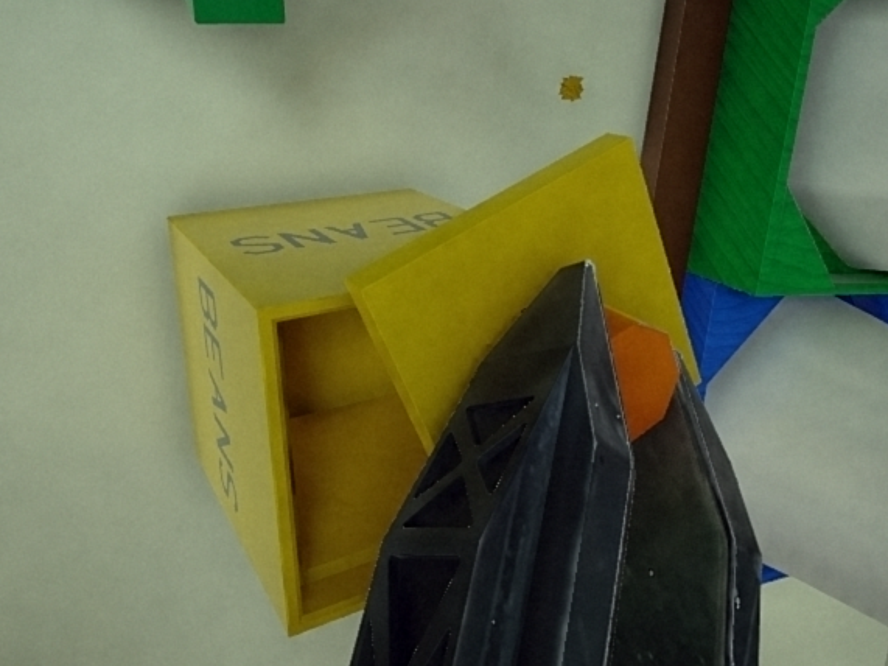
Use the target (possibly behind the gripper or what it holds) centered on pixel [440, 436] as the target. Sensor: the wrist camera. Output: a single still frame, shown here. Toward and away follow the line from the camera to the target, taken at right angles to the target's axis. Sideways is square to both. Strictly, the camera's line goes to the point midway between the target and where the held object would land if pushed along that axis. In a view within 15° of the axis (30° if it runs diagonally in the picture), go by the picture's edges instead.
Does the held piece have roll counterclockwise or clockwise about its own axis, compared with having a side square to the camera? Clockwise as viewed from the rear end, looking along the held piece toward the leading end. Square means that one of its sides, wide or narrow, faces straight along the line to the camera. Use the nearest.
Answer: clockwise

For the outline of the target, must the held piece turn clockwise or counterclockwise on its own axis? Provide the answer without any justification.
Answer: clockwise
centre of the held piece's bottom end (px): (528, 327)
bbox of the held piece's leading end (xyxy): [340, 132, 669, 519]
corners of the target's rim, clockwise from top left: (274, 321), (567, 266), (566, 523), (301, 622)
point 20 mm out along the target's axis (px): (505, 494)
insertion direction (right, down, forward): [-0.54, -0.23, 0.81]
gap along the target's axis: 4.7 mm
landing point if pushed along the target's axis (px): (512, 318)
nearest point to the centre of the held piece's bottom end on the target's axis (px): (454, 448)
